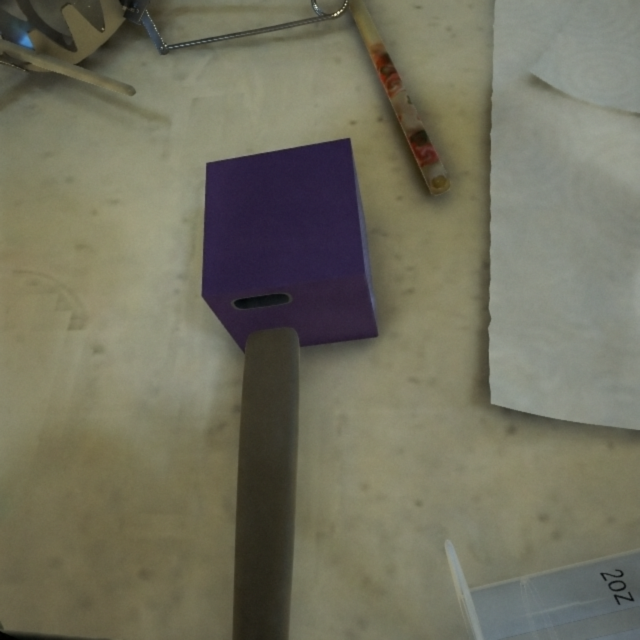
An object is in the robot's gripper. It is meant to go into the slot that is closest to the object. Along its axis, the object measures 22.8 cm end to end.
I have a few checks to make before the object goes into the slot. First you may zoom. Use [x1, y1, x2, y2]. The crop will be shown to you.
[130, 220, 400, 490]
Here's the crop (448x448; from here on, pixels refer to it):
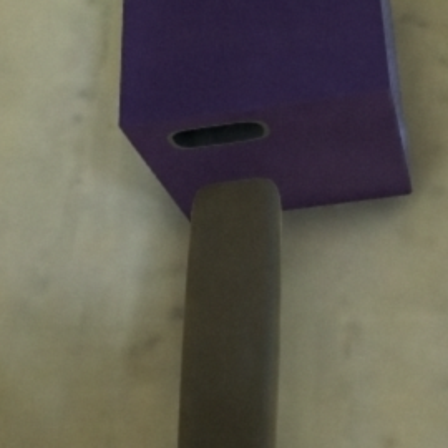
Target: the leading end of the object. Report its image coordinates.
(237, 184)
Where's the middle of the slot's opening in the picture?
(218, 135)
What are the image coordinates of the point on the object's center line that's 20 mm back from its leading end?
(233, 288)
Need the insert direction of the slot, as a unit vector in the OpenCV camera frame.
[-0.06, -0.89, 0.45]
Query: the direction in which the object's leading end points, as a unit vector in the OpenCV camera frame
[-0.02, -0.78, 0.62]
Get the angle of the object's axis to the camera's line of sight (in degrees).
53°
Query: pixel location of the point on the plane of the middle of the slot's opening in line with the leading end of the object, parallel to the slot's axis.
(236, 131)
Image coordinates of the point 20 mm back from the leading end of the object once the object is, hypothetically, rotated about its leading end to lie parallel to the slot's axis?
(240, 299)
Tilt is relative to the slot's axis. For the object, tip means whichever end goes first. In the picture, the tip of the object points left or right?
right
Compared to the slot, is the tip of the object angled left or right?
Right.
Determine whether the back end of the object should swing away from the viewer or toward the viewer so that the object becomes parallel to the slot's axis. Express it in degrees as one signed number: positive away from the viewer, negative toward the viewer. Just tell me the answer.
11
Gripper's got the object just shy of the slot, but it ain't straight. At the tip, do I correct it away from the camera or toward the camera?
Toward
